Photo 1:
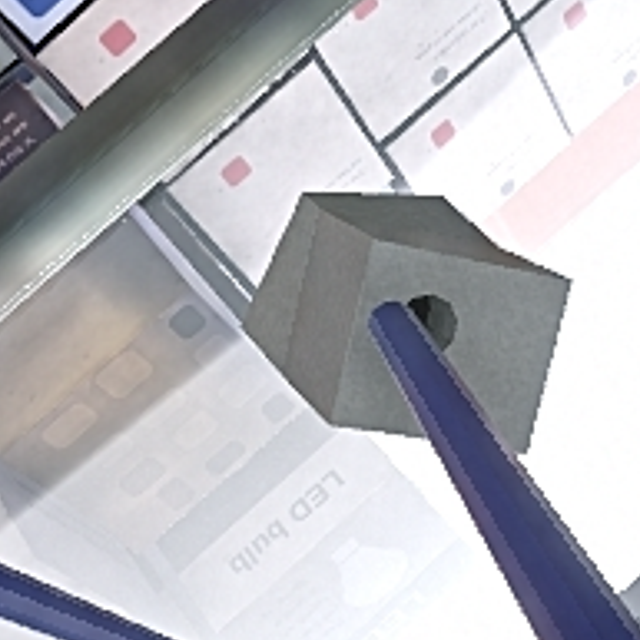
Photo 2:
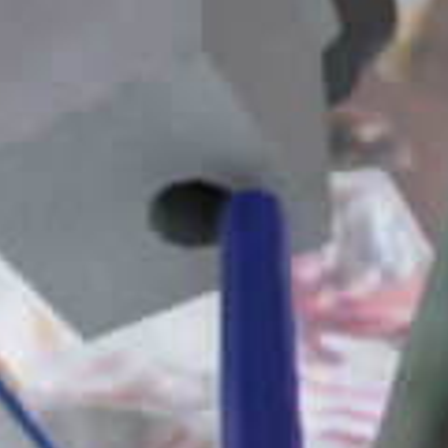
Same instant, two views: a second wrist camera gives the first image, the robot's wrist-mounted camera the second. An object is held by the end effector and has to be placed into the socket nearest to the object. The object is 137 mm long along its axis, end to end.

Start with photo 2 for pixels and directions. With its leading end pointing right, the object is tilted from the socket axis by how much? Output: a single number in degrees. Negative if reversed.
0
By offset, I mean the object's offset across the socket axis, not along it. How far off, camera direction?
3.7 mm too close to the camera.
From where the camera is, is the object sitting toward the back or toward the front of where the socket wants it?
front
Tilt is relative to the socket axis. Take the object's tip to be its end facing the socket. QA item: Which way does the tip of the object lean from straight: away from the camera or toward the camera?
The tip leans 9° away from the camera.
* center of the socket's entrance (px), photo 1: x=426, y=326
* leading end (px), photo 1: x=391, y=323
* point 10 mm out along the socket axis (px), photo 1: x=446, y=339
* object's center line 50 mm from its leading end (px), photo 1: x=469, y=447
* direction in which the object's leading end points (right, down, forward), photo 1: [-0.26, -0.35, 0.90]
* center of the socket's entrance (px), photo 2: x=194, y=214
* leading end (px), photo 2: x=253, y=218
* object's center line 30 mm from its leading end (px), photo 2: x=258, y=395
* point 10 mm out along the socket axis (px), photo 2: x=194, y=277
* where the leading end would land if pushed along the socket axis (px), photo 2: x=252, y=190
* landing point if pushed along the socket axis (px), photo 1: x=383, y=317
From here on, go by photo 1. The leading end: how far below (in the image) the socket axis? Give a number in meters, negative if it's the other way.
-0.0022
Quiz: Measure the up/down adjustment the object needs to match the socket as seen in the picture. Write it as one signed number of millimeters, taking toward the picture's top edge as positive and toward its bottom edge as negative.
-2.2 mm
